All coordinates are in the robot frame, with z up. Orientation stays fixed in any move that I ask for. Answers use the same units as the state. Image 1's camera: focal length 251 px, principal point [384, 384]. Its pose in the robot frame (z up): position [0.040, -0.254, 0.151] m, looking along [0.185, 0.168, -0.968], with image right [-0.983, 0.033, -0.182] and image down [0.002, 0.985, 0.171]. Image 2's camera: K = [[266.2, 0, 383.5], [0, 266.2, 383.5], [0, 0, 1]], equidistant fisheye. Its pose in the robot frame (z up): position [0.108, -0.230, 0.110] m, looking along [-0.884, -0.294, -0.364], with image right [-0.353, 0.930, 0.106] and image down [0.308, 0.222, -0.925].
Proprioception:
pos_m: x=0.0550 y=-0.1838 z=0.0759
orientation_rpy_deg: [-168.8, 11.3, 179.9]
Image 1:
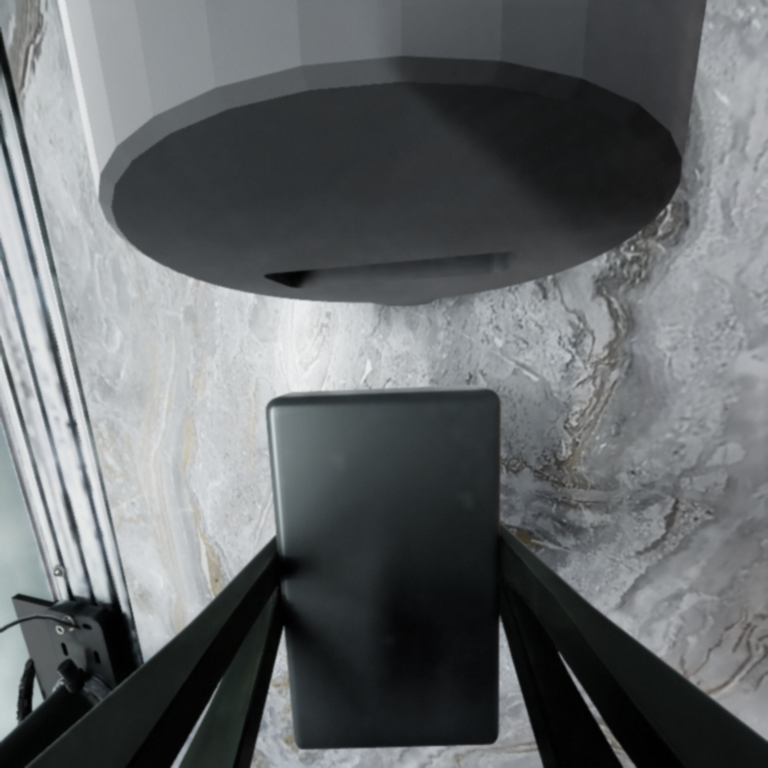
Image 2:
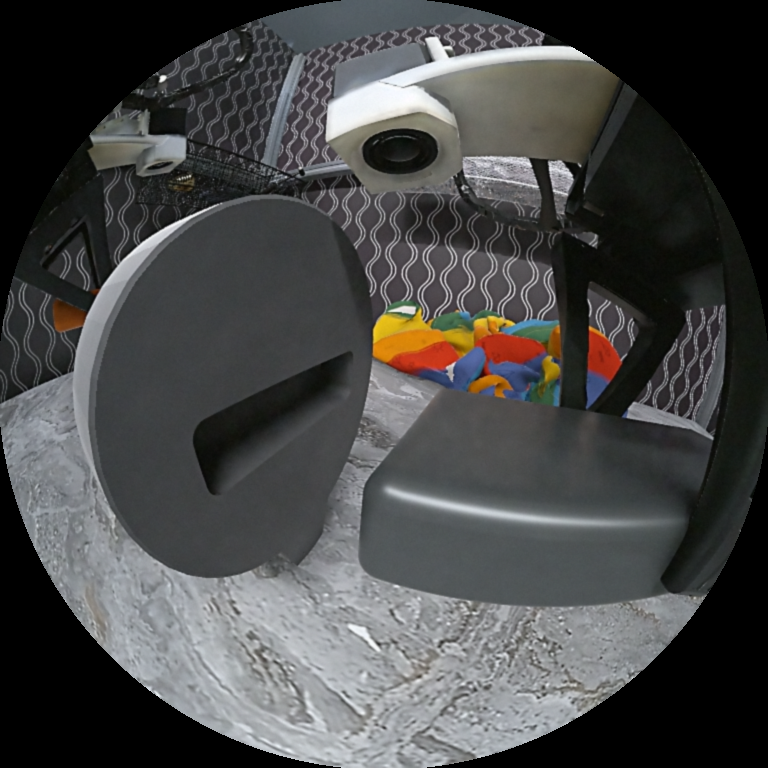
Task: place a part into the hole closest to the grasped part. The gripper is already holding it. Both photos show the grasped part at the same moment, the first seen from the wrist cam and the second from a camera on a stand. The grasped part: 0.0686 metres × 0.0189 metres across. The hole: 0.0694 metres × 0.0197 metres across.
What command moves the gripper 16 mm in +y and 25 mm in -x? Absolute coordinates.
x=0.0300 y=-0.1678 z=0.0759
